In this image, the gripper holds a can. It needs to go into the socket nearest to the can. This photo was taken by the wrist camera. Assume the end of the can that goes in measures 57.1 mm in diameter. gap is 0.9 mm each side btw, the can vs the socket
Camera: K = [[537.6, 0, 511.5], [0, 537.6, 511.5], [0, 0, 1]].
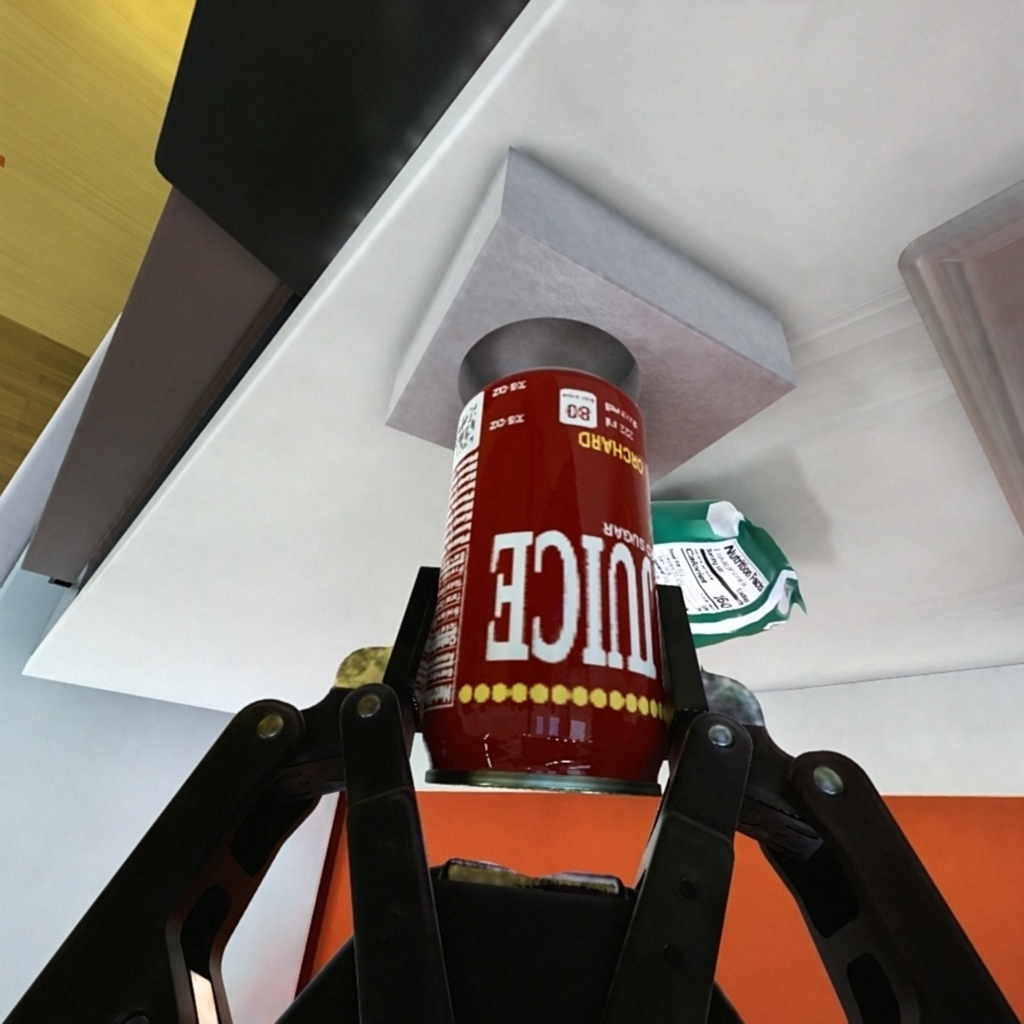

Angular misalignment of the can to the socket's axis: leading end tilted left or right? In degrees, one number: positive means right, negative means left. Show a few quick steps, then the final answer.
Leading end at [550, 418]
50 mm back along its center line: [547, 566]
If it were straight, that would be at [544, 561]
The difference has a component of 2.8 px right
At about 3.7 px/mm, that's 2.8 / 3.7 = 0.8 mm
Its rear end leans asin(0.8 / 50) = 1° that way, so its leading end points left
=> -1
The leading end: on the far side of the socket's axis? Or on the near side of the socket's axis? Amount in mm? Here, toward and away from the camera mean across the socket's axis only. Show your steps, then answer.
Leading end at [550, 418], socket at [548, 391]
Gap along the axis ≈ 10.3 mm
Pushed straight in, it lands at [551, 394]
Its miss has a component of 2.5 px to the far side
Scale that way ≈ 2.16 px/mm
Offset = 2.5 / 2.16 = 1.2 mm
=> 1.2 mm to the far side
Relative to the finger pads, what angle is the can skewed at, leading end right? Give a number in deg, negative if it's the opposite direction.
-2
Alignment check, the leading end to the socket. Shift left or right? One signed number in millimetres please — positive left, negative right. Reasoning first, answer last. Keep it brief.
Leading end at [550, 418], socket at [548, 391]
Gap along the axis ≈ 10.3 mm
Pushed straight in, it lands at [551, 394]
Its miss has a component of 3.6 px right
Scale that way ≈ 3.08 px/mm
Offset = 3.6 / 3.08 = 1.2 mm
=> 1.2
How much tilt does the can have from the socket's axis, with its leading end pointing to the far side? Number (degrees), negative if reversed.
-3
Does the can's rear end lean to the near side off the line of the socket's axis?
No
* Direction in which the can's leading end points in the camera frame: [0.05, -0.88, 0.46]
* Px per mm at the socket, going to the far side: 2.2
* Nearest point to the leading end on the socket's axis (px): [546, 416]
